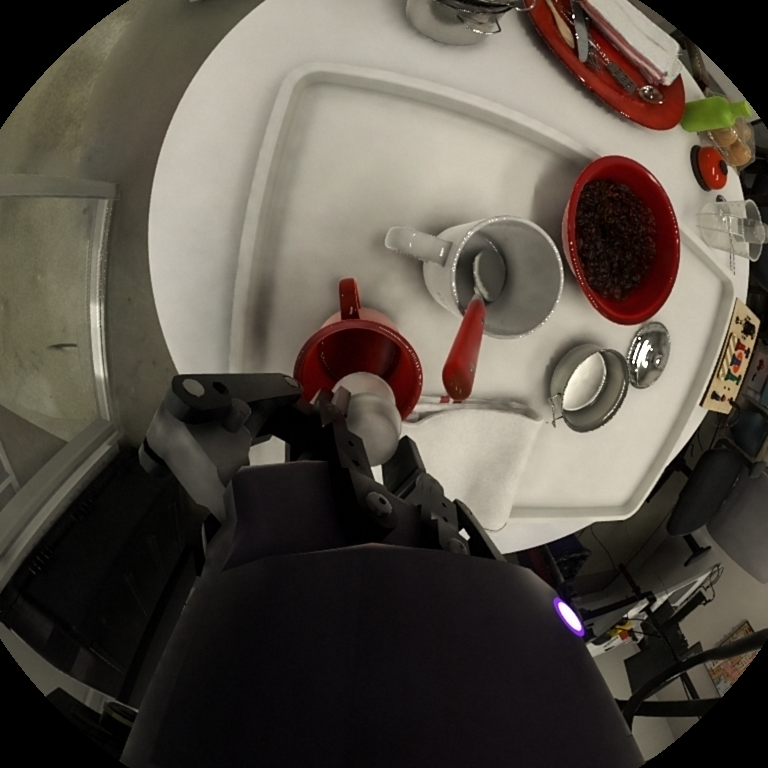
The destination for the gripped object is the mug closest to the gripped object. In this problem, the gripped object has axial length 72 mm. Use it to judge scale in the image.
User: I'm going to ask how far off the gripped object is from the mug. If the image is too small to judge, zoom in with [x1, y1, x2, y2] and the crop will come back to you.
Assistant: [240, 260, 490, 510]
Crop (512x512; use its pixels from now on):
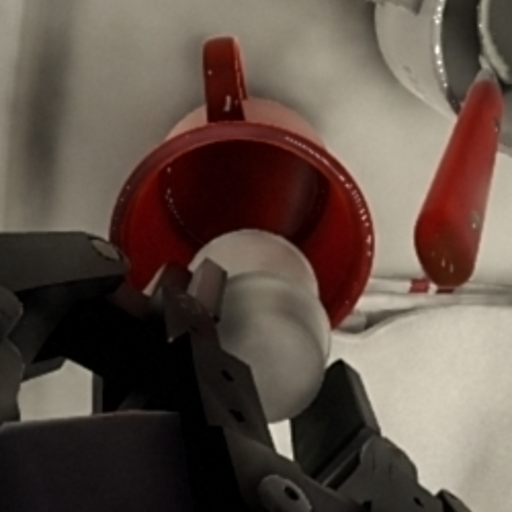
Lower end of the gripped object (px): (249, 297)
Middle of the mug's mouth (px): (241, 255)
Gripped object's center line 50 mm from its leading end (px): (258, 344)
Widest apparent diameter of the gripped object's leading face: 136 px
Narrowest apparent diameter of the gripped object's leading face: 131 px
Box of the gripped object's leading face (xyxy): [181, 229, 317, 361]
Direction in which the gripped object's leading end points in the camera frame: [-0.11, -0.18, 0.98]
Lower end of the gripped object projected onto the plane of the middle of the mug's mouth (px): (250, 283)
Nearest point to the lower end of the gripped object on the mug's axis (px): (240, 268)
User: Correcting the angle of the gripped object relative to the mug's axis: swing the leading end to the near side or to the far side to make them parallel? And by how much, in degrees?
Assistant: Near side, 13°
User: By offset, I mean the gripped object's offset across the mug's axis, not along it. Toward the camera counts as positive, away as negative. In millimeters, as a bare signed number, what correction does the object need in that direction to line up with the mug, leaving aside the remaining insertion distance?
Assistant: 10.6
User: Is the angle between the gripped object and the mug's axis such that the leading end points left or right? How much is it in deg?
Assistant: Left, 3°
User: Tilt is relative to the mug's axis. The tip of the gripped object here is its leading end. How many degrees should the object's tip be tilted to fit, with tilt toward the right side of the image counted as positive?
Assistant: 3°
